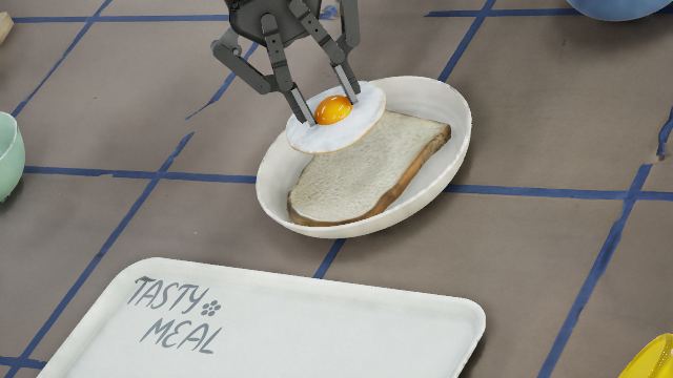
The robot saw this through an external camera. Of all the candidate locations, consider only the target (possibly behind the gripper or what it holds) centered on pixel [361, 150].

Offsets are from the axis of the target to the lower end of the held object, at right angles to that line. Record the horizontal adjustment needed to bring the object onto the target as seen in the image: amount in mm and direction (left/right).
7.1 mm right

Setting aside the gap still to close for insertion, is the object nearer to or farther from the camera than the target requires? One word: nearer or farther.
farther

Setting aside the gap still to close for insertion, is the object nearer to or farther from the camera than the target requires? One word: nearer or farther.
farther

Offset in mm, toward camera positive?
-8.2 mm
